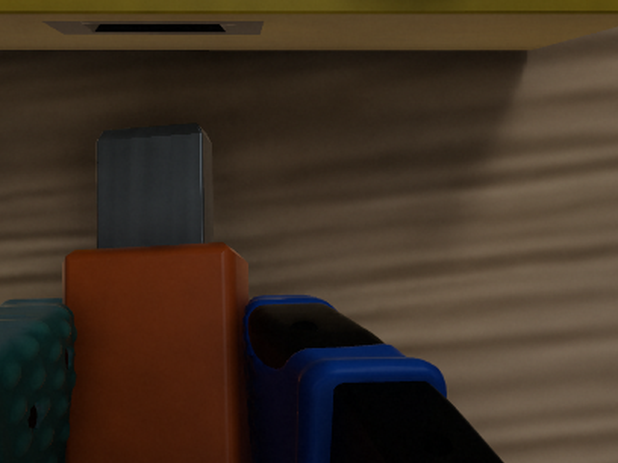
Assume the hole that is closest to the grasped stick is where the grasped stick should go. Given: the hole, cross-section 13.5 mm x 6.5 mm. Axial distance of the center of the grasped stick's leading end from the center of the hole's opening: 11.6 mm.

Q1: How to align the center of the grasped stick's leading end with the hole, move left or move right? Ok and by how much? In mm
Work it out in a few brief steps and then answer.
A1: Leading end at (154, 130), hole at (157, 28)
Gap along the axis ≈ 11.6 mm
Pushed straight in, it lands at (153, 26)
Its miss has a component of 3.9 px left
Scale that way ≈ 8.78 px/mm
Offset = 3.9 / 8.78 = 0.4 mm
Answer: right, 0.4 mm

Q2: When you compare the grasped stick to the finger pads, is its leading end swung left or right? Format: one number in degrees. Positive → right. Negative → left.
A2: 0

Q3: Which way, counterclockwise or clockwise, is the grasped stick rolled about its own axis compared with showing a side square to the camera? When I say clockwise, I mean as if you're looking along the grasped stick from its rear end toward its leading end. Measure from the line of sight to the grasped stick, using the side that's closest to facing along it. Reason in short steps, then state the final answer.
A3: Across its leading end, its midline runs from (102, 134) to (207, 126)
Square to the camera, that would run from (99, 130) to (208, 130)
So it's rolled about 15° counterclockwise
Answer: counterclockwise

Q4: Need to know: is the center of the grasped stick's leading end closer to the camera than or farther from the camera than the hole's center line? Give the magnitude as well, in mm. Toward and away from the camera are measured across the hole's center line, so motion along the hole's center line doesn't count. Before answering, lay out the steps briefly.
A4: Leading end at (154, 130), hole at (157, 28)
Gap along the axis ≈ 11.6 mm
Pushed straight in, it lands at (153, 26)
Its miss has a component of 1.5 px closer to the camera
Scale that way ≈ 0.92 px/mm
Offset = 1.5 / 0.92 = 1.6 mm
Answer: closer, 1.6 mm

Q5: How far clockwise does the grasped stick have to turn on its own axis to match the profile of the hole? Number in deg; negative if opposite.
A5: +11

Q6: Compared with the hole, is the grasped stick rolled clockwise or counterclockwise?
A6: counterclockwise

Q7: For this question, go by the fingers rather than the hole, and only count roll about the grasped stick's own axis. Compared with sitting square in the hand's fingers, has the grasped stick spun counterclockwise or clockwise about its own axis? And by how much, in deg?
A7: counterclockwise, 11 degrees

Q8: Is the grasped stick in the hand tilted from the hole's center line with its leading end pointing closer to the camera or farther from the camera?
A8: farther

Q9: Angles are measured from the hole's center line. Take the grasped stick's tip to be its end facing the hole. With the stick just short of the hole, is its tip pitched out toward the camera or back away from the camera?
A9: Back away from the camera
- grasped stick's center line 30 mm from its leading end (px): (158, 391)
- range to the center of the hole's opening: 11.8 cm
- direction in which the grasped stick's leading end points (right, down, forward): [-0.02, -1.00, 0.10]
